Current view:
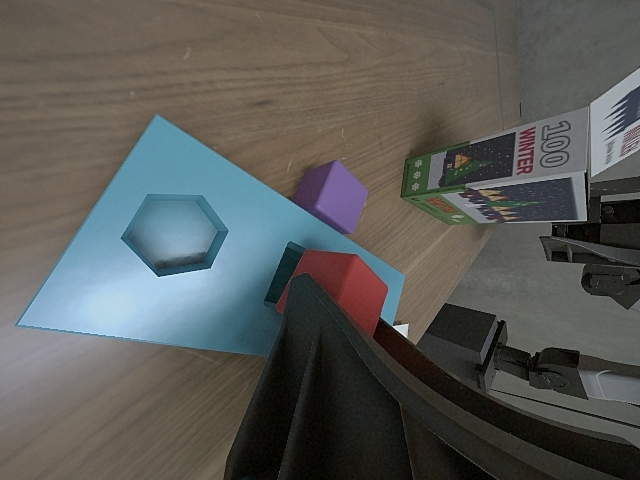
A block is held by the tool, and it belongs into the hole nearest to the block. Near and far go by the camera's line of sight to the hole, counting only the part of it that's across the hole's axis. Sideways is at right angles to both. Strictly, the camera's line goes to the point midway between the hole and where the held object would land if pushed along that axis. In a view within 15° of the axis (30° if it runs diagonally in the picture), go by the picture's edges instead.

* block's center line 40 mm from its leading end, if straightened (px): (356, 306)
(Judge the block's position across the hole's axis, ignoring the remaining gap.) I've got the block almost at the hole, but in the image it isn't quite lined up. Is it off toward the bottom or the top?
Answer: bottom
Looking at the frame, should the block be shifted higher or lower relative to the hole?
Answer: Higher
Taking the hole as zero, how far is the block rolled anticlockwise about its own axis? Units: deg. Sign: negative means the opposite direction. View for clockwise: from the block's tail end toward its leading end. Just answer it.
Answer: -9
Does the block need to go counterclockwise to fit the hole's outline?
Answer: Yes
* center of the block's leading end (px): (310, 290)
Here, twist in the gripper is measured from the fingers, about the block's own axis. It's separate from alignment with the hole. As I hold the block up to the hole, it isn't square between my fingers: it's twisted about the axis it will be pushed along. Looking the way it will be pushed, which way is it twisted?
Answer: Clockwise
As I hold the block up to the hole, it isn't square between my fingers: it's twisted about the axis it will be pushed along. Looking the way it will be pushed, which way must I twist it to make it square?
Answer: Counterclockwise
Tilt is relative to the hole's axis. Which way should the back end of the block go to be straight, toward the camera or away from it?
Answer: Toward the camera, by 6°.
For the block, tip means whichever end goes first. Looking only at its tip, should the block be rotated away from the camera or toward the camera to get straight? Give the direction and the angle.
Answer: Away from the camera, 6°
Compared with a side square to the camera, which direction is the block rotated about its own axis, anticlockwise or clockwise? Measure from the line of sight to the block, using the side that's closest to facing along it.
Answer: clockwise
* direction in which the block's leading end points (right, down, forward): [-0.69, -0.04, 0.72]
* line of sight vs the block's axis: 44°
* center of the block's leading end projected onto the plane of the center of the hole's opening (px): (306, 288)
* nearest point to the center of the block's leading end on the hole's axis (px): (306, 283)
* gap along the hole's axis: 0.45 cm
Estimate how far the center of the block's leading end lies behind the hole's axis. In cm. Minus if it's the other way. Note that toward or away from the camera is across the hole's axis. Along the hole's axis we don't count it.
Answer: 0.55
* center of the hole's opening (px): (302, 281)
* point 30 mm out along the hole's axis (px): (332, 291)
